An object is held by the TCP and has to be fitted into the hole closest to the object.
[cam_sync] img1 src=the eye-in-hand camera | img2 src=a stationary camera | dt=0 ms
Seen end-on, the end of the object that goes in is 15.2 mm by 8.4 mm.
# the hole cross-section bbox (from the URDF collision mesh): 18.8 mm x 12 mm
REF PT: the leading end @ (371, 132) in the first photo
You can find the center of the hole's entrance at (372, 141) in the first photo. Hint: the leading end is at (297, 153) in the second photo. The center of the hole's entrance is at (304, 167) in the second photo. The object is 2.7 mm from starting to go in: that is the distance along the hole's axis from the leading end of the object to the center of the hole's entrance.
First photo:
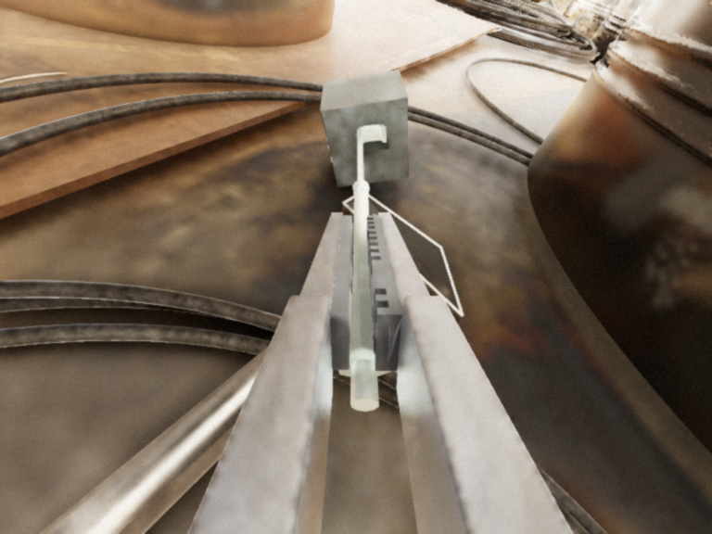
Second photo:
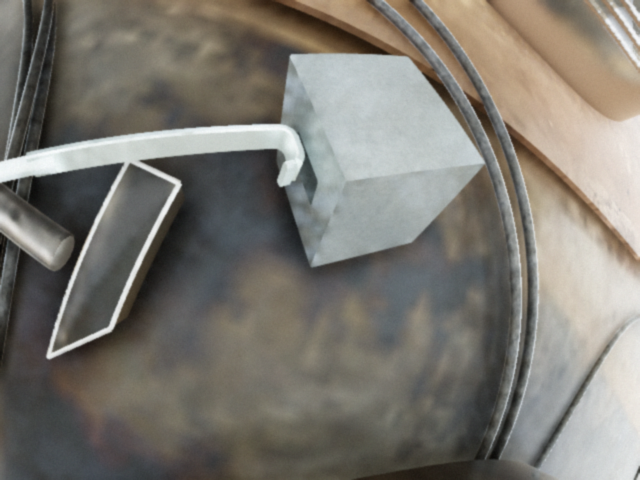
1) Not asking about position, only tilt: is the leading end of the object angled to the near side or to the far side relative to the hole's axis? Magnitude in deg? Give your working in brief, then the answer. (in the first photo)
If it were straight, the object would be seen about 26° from end-on
It's seen about 18° from end-on
Its rear end leans 26 - 18 = 8° to the near side, so its leading end points to the far side
So: Far side, 8°

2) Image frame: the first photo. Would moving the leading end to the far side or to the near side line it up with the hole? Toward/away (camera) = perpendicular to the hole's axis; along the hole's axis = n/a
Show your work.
The first photo: leading end at (371, 132), hole at (372, 141)
The second photo: leading end at (297, 153), hole at (304, 167)
Let g be the gap along the axis, d the offset away from the first photo's camera, and s the offset to the right in the first photo
s ≈ -0.2 mm
In the first photo it looks -4.5 mm out along the axis: 0.46 g + 0.89 d = -4.5
In the second photo it looks 1.1 mm out along the axis: 0.96 g + 0.23 d - 0.17 s = 1.1
Solving: g = 2.6 mm, d = -6.4 mm
So: Far side

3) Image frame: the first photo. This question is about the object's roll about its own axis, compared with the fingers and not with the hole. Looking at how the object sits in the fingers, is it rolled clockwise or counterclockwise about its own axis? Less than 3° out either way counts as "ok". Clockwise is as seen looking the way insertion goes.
Counterclockwise

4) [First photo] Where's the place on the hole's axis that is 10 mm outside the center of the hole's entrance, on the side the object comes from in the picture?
(373, 150)

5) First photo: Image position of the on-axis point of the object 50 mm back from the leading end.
(375, 171)

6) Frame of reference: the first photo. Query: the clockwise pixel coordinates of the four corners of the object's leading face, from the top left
(359, 126), (382, 123), (383, 138), (361, 141)

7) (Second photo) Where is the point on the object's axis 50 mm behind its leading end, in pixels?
(102, 172)

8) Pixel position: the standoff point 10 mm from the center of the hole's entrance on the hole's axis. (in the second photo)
(269, 173)

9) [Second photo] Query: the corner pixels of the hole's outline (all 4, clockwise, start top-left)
(298, 130), (318, 182), (310, 206), (293, 156)

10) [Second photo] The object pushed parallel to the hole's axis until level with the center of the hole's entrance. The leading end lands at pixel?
(307, 152)

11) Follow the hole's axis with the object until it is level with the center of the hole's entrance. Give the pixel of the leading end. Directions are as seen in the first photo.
(371, 130)

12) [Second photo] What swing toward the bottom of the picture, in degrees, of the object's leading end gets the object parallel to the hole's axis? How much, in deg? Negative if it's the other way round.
-5

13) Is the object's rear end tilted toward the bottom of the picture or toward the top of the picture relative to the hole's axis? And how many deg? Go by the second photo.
Up, 5°

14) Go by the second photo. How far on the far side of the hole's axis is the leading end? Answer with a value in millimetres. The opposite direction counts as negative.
-5.0

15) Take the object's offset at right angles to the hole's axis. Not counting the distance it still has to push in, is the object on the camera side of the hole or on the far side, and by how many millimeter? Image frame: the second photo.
On the camera side, 5.0 mm.
